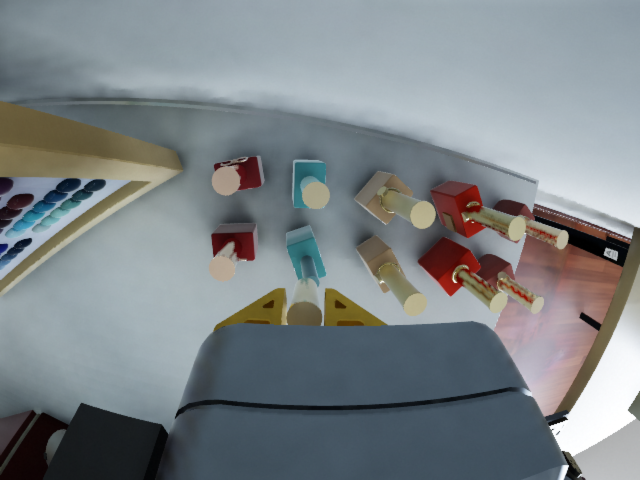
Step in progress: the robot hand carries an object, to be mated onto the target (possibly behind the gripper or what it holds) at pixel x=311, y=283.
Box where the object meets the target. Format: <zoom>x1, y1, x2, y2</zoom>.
<zoom>240, 220, 340, 320</zoom>
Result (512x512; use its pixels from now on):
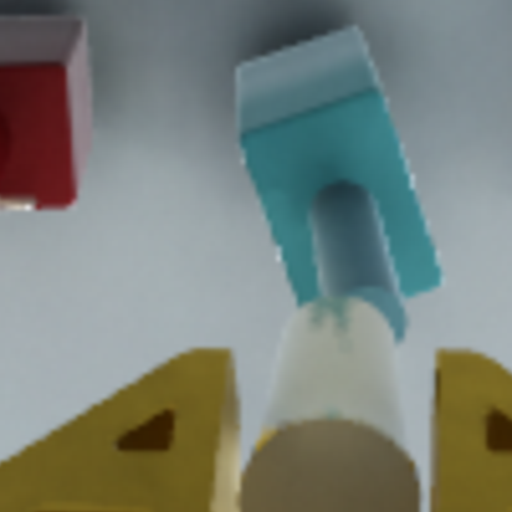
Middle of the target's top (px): (367, 324)
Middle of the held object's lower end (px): (337, 351)
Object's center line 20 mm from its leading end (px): (334, 409)
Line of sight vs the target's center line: 24.1°
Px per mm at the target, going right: 8.8
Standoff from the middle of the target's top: 12.3 mm
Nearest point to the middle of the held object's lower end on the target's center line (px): (377, 369)
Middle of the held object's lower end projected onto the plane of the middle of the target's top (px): (330, 306)
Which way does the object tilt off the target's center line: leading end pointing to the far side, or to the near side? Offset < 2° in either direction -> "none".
Far side
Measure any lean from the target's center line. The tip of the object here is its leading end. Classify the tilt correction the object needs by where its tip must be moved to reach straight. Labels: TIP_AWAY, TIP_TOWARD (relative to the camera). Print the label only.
TIP_TOWARD
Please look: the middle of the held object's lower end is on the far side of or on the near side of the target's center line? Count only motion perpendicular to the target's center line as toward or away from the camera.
Near side
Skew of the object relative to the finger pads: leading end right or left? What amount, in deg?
Left, 0.5°
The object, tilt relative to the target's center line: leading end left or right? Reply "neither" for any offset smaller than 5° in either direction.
neither
